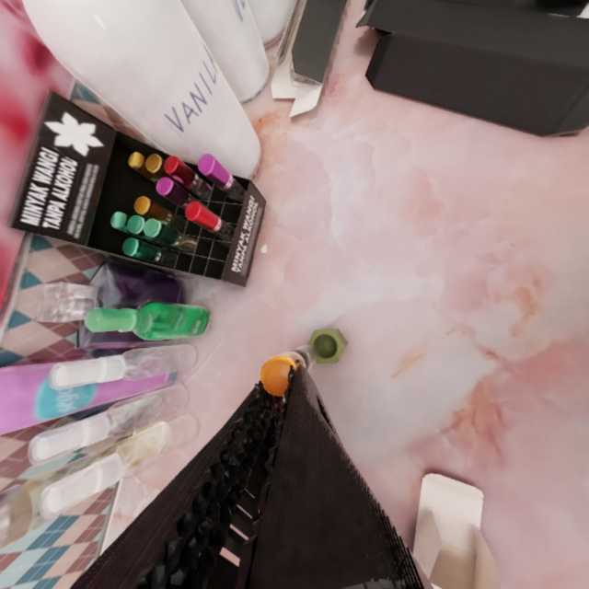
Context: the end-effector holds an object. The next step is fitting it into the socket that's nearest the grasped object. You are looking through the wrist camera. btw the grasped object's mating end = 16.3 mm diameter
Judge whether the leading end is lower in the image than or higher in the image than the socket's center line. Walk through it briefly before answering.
Leading end at [307, 355], socket at [325, 346]
Gap along the axis ≈ 15.9 mm
Pushed straight in, it lands at [311, 353]
Its miss has a component of 7.3 px toward the bottom of the picture
Scale that way ≈ 1.2 px/mm
Offset = 7.3 / 1.2 = 6.1 mm
Final answer: Lower

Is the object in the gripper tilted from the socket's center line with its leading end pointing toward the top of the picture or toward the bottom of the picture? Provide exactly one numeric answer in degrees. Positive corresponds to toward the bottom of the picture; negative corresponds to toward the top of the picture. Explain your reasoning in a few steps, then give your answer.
Leading end at [307, 355]
50 mm back along its center line: [294, 364]
If it were straight, that would be at [284, 365]
The difference has a component of 1.4 px toward the top of the picture
At about 1.76 px/mm, that's 1.4 / 1.76 = 0.8 mm
Its tail end leans asin(0.8 / 50) = 1° that way, so its leading end points toward the bottom of the picture
Final answer: 1

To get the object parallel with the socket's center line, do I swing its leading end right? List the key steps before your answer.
Leading end at [307, 355]
50 mm back along its center line: [294, 364]
If it were straight, that would be at [284, 365]
The difference has a component of 9.6 px right
At about 1.61 px/mm, that's 9.6 / 1.61 = 6.0 mm
Its tail end leans asin(6.0 / 50) = 7° that way, so its leading end points left
Final answer: Yes
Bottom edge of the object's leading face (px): [307, 365]
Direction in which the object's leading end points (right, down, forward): [0.20, 0.16, 0.97]
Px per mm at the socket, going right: 1.2
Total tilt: 7°
